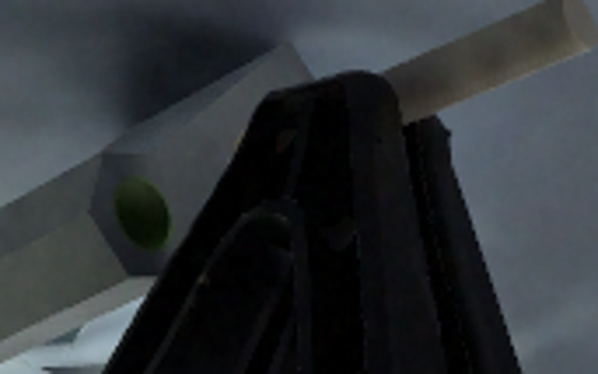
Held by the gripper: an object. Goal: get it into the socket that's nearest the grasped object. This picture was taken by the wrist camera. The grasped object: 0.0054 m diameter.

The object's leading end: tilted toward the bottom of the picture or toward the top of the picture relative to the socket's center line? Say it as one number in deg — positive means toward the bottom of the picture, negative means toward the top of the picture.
-3
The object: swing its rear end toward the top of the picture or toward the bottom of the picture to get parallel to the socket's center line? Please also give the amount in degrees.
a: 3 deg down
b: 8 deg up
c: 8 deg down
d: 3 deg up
d
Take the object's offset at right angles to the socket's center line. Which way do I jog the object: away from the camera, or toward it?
toward
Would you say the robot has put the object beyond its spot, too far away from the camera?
Yes
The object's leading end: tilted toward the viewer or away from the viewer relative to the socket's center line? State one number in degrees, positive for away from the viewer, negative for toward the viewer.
0
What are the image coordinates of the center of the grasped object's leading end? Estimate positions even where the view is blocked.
[251, 158]
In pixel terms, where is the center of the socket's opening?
[143, 213]
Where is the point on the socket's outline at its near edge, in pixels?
[121, 225]
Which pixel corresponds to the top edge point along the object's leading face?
[240, 132]
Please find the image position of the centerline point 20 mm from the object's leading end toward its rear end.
[415, 88]
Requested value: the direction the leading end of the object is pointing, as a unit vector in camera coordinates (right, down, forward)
[-0.77, 0.41, 0.49]
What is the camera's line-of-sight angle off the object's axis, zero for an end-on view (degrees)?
53 deg
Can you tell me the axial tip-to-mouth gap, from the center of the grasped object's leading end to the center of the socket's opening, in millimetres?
12.6 mm
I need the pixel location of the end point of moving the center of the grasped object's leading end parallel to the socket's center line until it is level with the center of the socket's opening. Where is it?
[162, 203]
